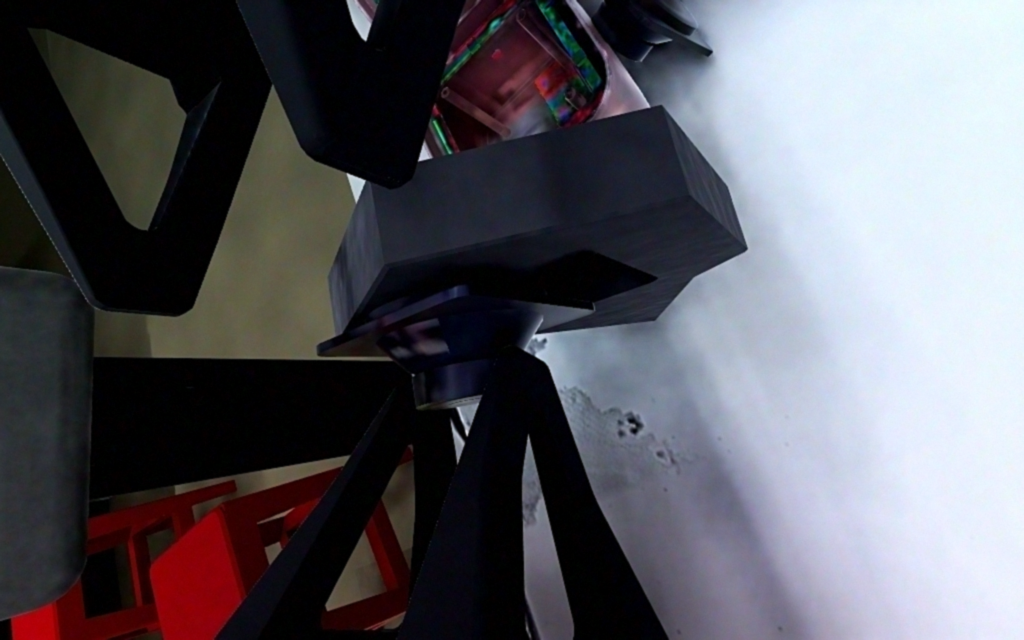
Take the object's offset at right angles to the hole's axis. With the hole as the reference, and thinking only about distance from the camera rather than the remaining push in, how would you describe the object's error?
Closer to the camera than the target
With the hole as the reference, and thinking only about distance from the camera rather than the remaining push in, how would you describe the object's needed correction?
Further from the camera
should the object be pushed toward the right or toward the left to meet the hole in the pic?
toward the right
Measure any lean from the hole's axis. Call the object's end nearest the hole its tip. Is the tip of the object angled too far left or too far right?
Too far right
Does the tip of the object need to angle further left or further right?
Further left
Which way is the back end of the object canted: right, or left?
It's canted left.
